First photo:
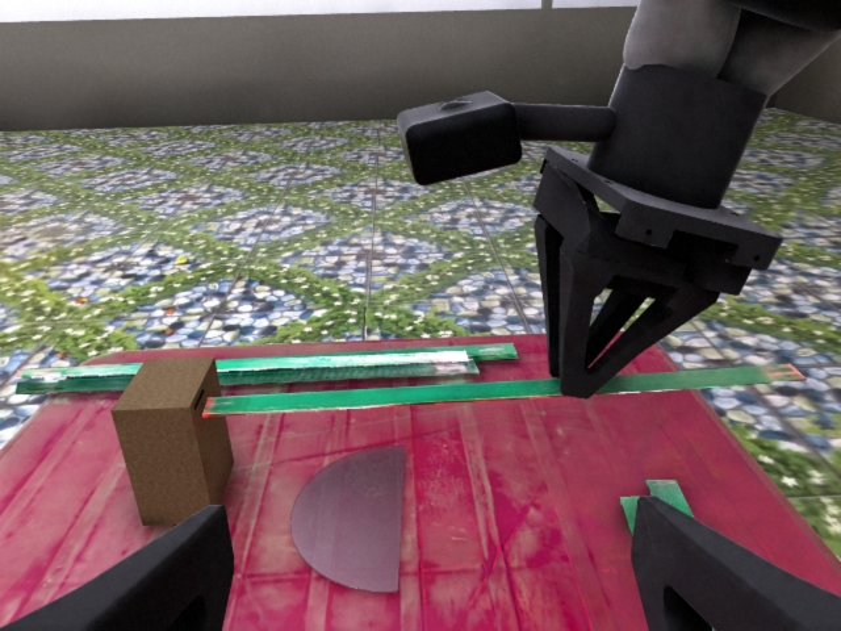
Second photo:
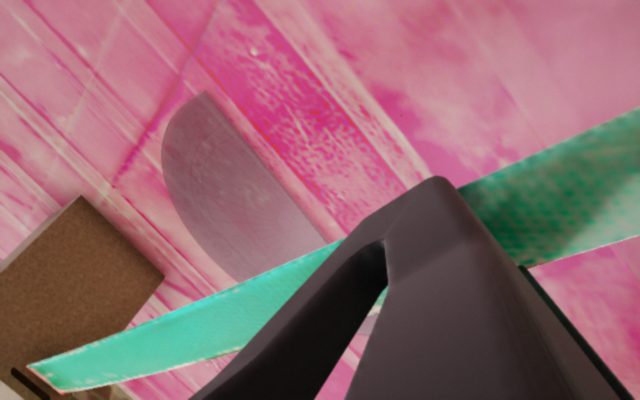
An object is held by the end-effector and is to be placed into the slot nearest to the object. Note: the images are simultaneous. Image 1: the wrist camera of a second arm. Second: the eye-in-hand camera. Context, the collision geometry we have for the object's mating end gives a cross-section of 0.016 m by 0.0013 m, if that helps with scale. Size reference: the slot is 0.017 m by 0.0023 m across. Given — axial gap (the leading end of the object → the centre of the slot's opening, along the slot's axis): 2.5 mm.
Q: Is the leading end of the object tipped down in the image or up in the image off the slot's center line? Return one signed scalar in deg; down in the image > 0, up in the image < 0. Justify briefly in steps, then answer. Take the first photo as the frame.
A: Leading end at x=205, y=407
50 mm back along its center line: x=313, y=400
If it were straight, that would be at x=313, y=402
The difference has a component of 1.4 px up in the image
At about 2.15 px/mm, that's 1.4 / 2.15 = 0.7 mm
Its rear end leans asin(0.7 / 50) = 1° that way, so its leading end points down in the image
Final answer: 1
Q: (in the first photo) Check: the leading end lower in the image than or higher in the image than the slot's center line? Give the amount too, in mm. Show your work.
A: Leading end at x=205, y=407, slot at x=199, y=399
Gap along the axis ≈ 2.5 mm
Pushed straight in, it lands at x=199, y=407
Its miss has a component of 8.4 px down in the image
Scale that way ≈ 2.17 px/mm
Offset = 8.4 / 2.17 = 3.9 mm
Final answer: lower, 3.9 mm
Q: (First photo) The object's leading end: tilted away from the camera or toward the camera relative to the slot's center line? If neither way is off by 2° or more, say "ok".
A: toward
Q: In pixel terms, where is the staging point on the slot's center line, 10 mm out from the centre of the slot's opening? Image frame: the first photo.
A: x=220, y=398
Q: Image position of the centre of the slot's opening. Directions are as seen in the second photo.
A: x=30, y=385
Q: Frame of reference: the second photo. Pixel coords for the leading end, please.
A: x=44, y=379
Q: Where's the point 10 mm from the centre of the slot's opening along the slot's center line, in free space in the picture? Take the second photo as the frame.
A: x=41, y=383
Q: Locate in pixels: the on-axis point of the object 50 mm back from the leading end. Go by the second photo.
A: x=103, y=357
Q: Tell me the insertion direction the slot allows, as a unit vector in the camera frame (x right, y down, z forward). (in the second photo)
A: [-0.66, 0.26, 0.70]
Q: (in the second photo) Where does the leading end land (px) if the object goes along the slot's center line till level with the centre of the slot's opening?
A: x=42, y=380
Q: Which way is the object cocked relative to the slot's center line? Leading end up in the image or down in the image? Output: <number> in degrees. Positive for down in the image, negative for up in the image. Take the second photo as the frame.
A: 4
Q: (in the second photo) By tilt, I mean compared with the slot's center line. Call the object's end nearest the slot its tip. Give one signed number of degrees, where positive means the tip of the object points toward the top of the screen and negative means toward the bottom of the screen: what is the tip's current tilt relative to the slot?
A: -4
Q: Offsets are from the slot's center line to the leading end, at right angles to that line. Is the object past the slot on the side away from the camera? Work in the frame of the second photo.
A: Yes
